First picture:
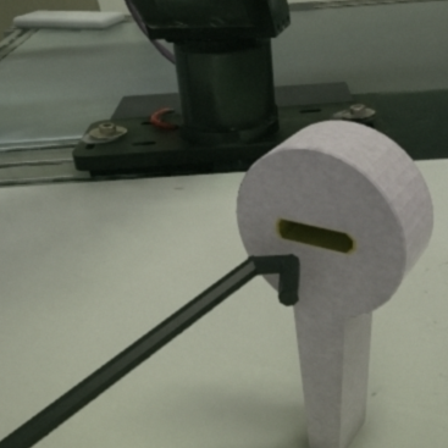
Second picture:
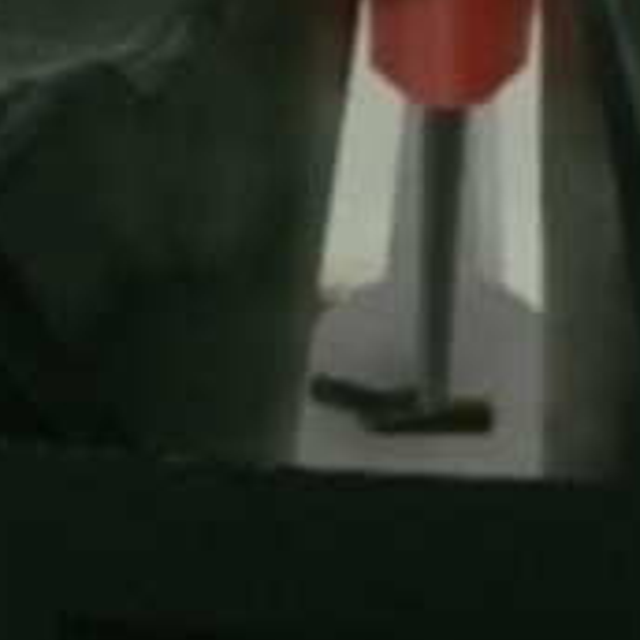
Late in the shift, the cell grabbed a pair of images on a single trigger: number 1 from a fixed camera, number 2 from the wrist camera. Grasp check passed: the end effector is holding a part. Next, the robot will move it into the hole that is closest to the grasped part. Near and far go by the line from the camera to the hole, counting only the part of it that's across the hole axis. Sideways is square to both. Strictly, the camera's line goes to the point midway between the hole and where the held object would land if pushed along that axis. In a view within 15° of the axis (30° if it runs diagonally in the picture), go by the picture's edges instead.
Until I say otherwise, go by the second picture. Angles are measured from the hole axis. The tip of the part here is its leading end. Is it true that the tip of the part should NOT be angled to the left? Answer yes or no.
yes
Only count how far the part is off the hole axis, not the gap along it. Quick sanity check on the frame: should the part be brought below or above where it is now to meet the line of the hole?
Above
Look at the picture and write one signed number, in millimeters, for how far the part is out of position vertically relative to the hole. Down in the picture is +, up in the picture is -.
+2.0 mm
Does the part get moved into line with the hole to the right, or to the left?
right
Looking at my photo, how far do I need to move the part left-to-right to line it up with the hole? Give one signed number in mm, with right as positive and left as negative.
+2.9 mm
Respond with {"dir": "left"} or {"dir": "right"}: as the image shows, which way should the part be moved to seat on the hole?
{"dir": "right"}
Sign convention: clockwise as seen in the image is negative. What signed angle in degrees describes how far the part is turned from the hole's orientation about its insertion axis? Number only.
5
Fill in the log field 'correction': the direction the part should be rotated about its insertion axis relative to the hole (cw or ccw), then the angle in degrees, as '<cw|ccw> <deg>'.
cw 5
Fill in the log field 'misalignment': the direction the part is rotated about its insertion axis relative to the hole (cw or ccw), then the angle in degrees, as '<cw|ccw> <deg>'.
ccw 5
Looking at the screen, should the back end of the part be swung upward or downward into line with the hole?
downward
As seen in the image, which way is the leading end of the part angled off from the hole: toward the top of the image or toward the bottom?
bottom
